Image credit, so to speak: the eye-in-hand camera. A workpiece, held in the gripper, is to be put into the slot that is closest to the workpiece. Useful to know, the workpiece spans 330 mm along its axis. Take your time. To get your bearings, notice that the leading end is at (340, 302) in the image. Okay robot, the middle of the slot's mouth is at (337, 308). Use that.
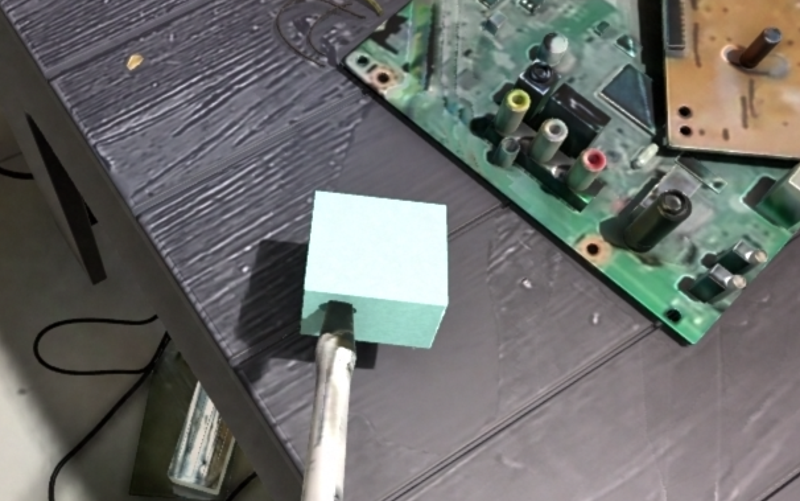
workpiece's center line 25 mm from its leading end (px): (335, 356)
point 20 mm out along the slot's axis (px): (331, 373)
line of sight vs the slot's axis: 51°
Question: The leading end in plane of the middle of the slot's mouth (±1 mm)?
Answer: yes
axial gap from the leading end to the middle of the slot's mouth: 1 mm
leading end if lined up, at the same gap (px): (337, 311)
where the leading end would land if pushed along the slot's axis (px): (340, 299)
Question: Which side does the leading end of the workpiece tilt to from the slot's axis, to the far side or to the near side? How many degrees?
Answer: 22° to the far side
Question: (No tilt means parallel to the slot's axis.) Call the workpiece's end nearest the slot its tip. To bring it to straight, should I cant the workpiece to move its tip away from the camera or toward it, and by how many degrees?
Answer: Tip toward the camera, 22°
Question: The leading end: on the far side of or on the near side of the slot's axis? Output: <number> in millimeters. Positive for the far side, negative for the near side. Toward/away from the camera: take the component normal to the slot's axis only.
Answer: -4
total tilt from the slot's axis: 22°
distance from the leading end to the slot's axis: 4 mm
